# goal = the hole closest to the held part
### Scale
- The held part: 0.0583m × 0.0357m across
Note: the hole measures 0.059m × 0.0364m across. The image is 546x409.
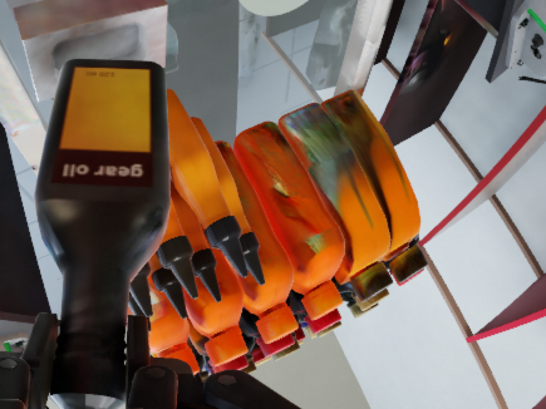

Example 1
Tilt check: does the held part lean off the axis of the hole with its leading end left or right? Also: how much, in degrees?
Right, 18°
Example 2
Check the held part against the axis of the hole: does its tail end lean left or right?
Left
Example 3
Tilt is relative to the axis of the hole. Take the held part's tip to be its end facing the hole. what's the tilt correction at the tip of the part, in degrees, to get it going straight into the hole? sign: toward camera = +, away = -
+13°
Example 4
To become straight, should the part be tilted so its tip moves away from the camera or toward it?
It should be tilted so its tip moves toward the camera.
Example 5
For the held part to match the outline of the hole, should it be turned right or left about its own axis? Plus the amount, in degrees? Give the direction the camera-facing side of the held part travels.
Left, 4°
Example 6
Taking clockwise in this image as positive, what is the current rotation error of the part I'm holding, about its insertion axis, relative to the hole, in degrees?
+4°
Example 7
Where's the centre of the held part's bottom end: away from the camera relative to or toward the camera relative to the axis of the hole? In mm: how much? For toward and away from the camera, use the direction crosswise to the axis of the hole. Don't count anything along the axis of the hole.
Away, 0.4 mm
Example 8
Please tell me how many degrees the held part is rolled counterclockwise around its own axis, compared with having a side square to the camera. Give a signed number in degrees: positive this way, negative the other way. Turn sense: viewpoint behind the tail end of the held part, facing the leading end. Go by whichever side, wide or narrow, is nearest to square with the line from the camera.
+4
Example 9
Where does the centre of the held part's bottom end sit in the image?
(113, 81)
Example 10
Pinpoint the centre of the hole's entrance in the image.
(100, 54)
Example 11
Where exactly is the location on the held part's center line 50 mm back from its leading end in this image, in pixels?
(107, 145)
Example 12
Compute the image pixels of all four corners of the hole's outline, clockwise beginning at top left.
(48, 43), (146, 19), (146, 63), (57, 87)
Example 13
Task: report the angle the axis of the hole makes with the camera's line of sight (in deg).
43°
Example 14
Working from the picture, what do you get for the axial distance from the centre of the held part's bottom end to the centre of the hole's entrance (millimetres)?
24.6 mm
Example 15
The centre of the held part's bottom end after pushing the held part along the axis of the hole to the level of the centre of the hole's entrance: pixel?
(100, 54)
